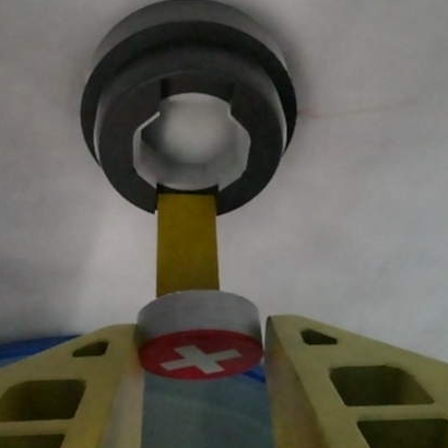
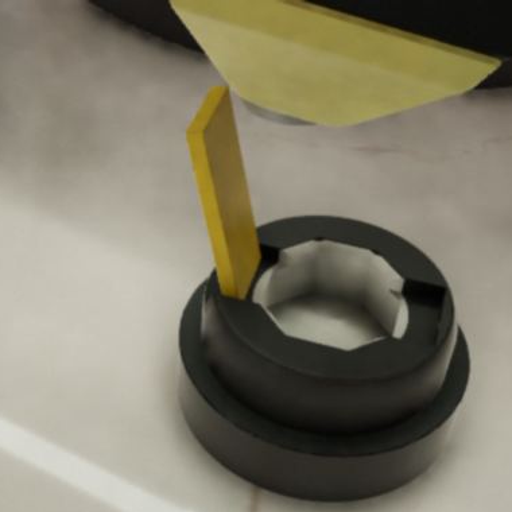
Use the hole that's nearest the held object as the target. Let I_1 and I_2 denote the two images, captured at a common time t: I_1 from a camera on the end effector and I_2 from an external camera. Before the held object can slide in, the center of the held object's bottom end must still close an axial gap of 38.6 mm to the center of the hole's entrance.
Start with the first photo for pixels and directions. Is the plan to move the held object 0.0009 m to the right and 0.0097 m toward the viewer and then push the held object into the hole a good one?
Not yet. Swing the held object's tail end 13.4° toward the viewer, pivoting on its leading end. Then make that move, and guide it straight in.
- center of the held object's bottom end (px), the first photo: [198, 316]
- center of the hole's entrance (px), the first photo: [191, 147]
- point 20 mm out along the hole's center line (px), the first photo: [195, 207]
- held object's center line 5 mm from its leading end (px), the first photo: [199, 343]
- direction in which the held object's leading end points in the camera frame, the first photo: [-0.04, -0.80, 0.59]
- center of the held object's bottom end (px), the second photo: [315, 86]
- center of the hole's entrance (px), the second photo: [343, 292]
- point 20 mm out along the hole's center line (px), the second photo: [362, 200]
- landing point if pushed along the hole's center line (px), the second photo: [287, 280]
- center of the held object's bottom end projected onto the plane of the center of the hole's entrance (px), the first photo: [190, 181]
